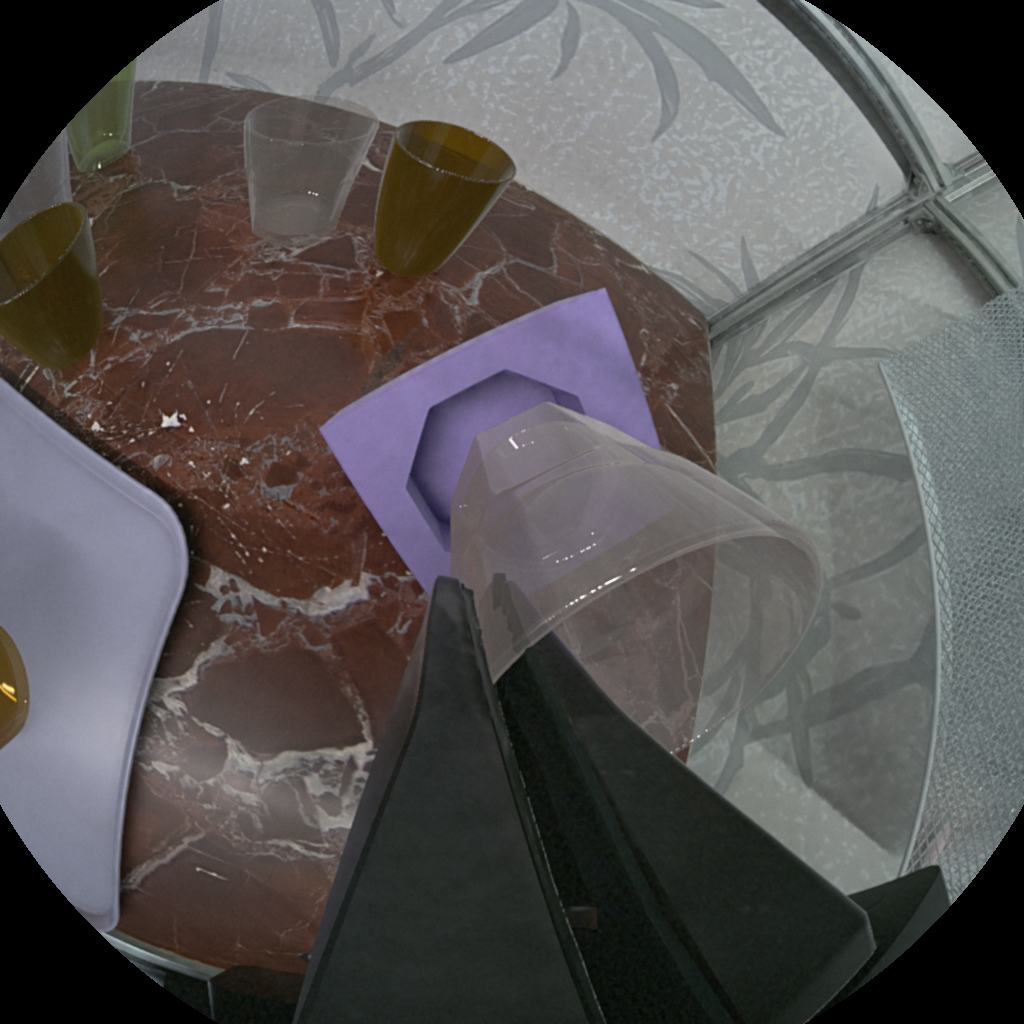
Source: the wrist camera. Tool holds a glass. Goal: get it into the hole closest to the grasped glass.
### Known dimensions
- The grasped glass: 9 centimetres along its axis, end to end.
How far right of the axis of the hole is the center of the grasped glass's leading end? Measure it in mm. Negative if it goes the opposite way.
+10.5

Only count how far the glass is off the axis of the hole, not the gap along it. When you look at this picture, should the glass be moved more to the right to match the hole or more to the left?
left

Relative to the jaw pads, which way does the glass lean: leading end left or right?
Left

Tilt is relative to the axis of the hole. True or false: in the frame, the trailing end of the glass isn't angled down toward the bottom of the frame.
False

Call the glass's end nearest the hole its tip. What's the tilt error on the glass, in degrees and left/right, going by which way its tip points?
2° right

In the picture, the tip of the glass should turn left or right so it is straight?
left

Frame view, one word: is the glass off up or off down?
down

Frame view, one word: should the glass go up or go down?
up

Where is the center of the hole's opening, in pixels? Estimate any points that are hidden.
(510,474)

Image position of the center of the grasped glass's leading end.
(542,489)

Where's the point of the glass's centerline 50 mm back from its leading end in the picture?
(596,577)

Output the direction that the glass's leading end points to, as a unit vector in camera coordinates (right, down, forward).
[-0.23, -0.51, 0.83]

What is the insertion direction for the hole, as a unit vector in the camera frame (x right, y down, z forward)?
[-0.26, -0.36, 0.90]

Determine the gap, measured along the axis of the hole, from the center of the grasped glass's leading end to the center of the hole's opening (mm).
5.3 mm

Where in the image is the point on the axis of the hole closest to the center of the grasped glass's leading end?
(514,478)

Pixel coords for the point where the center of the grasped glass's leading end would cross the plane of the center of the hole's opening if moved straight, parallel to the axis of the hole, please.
(537,484)

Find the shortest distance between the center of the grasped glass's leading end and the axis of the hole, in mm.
11.5 mm
